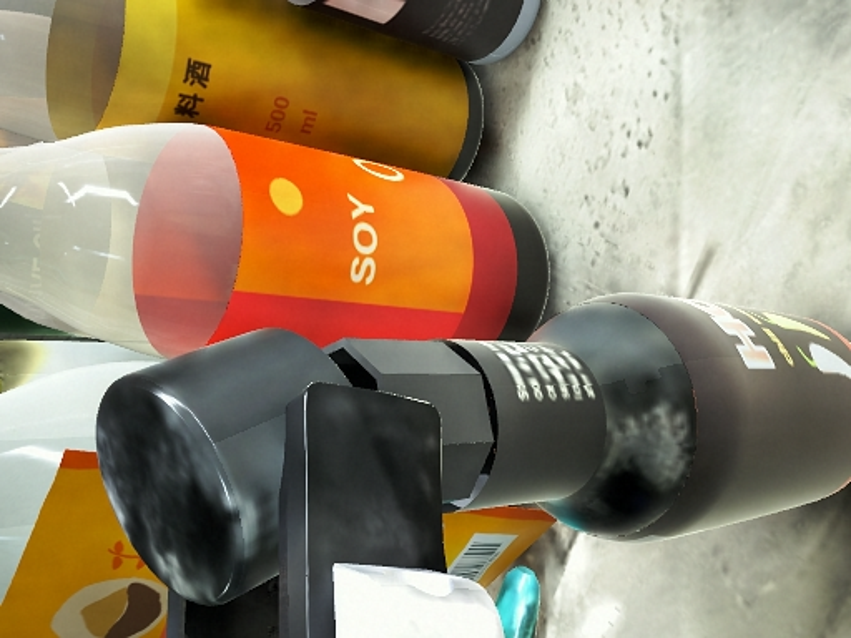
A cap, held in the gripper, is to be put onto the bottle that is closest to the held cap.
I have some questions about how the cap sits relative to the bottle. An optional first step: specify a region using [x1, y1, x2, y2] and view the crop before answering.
[80, 250, 450, 620]
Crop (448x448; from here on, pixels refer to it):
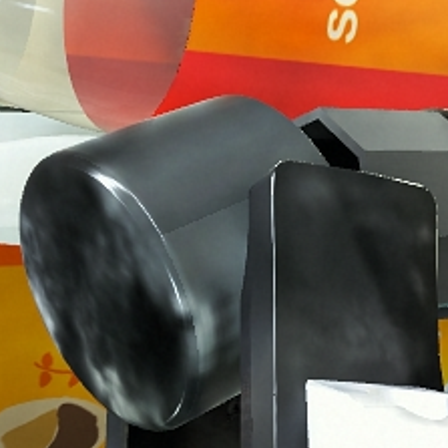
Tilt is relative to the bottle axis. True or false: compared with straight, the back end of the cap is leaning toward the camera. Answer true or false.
true
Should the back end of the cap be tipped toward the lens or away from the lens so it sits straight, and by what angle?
Away from the lens, 4°
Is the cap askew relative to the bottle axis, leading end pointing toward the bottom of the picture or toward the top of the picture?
up
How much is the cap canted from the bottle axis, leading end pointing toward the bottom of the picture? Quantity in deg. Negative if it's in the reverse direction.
-18
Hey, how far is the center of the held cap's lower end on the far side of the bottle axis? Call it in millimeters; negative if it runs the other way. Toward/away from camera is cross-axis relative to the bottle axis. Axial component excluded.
+0.3
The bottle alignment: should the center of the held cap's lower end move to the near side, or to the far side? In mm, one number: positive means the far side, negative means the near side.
-0.3
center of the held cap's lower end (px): (266, 221)
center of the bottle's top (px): (309, 217)
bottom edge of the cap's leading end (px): (303, 347)
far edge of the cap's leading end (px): (191, 226)
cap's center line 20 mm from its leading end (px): (130, 283)
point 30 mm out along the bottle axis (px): (87, 227)
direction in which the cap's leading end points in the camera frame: [0.66, -0.26, 0.71]
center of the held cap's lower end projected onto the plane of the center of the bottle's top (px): (307, 219)
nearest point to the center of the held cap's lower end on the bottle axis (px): (267, 219)
